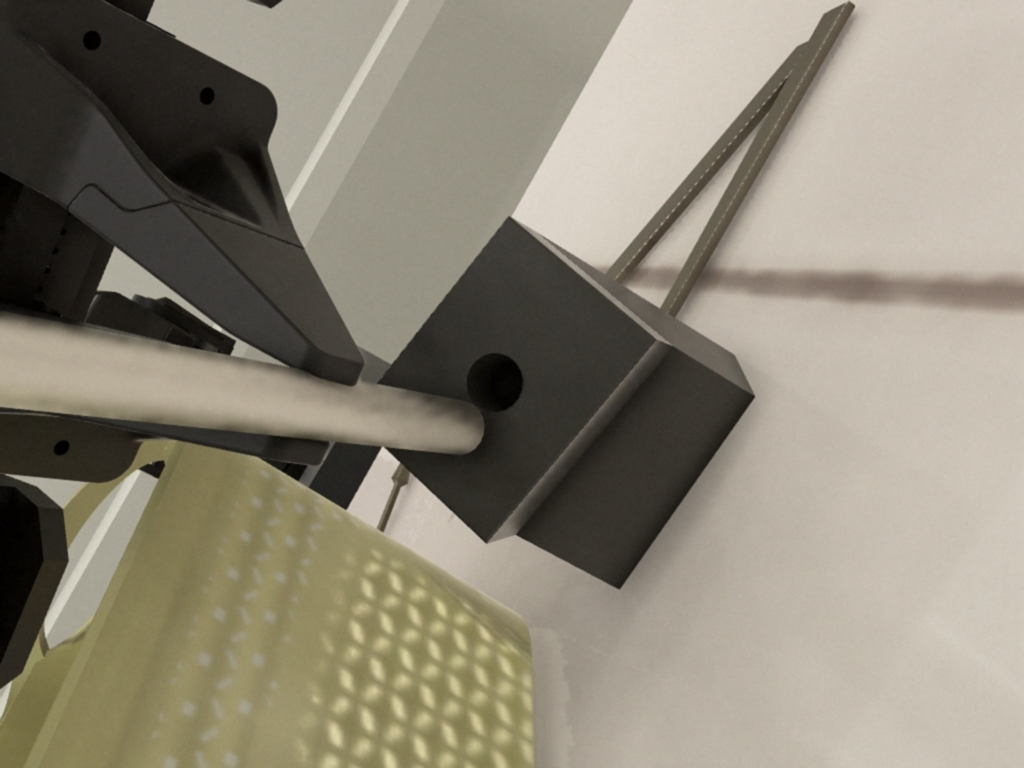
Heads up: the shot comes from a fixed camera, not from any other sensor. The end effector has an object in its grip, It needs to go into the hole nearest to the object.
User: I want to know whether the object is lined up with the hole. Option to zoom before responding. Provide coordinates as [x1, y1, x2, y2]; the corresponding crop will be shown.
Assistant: [350, 280, 590, 520]
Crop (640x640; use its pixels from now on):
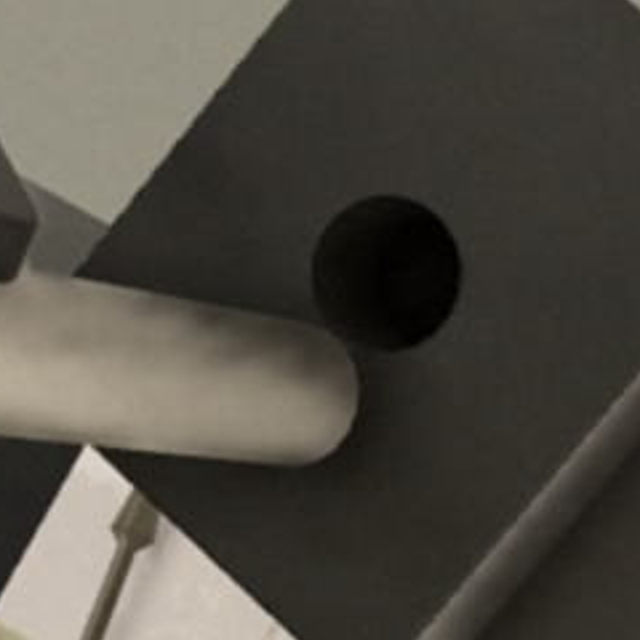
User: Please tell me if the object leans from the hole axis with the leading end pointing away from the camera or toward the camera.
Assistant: toward
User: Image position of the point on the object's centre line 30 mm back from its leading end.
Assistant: [48, 357]
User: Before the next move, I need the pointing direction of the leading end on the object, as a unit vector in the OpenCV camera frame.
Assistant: [0.44, 0.11, 0.89]
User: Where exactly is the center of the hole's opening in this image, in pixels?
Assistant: [385, 273]
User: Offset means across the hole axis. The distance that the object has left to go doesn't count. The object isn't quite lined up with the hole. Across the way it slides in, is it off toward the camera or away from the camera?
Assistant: away
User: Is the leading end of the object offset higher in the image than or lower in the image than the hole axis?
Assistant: lower
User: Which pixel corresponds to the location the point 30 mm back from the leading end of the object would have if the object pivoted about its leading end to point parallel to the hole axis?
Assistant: [119, 395]
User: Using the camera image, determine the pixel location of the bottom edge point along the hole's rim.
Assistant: [380, 353]
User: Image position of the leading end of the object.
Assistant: [301, 395]
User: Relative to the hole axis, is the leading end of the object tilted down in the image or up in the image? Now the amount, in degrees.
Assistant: down, 4°
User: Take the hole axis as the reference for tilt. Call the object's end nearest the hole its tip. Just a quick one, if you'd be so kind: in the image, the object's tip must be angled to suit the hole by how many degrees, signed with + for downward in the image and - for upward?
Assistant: -4°
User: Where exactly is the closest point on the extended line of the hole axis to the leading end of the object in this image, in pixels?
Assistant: [359, 270]
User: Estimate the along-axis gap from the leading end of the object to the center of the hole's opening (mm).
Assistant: 5.4 mm
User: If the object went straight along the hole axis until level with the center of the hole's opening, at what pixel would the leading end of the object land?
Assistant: [328, 395]
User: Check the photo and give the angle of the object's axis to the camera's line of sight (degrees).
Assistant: 29°
